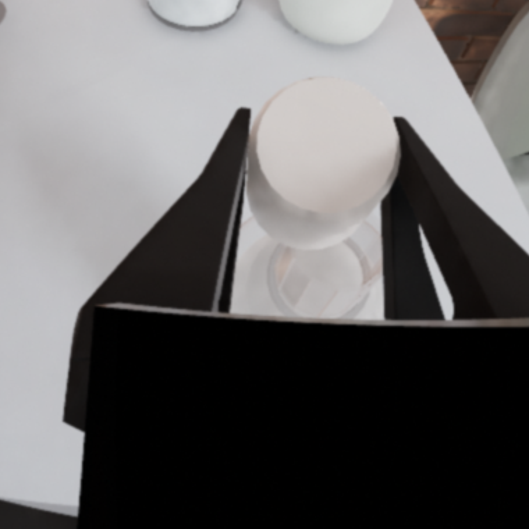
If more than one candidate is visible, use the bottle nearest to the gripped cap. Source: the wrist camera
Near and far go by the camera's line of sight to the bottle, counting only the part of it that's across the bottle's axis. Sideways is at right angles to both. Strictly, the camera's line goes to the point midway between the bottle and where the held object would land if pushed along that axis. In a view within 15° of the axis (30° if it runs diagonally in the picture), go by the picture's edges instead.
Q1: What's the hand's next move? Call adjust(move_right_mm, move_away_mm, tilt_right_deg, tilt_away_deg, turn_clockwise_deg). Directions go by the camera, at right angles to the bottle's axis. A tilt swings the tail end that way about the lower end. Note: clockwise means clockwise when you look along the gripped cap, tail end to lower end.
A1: adjust(15.3, -3.2, -1, 14, 0)
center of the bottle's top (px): (340, 242)
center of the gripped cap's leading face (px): (311, 183)
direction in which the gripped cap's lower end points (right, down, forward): [-0.17, 0.35, 0.92]
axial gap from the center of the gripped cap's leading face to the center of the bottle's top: 16.2 mm
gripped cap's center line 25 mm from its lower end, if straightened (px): (333, 129)
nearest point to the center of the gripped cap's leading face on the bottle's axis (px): (356, 217)
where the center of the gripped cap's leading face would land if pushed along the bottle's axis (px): (299, 211)
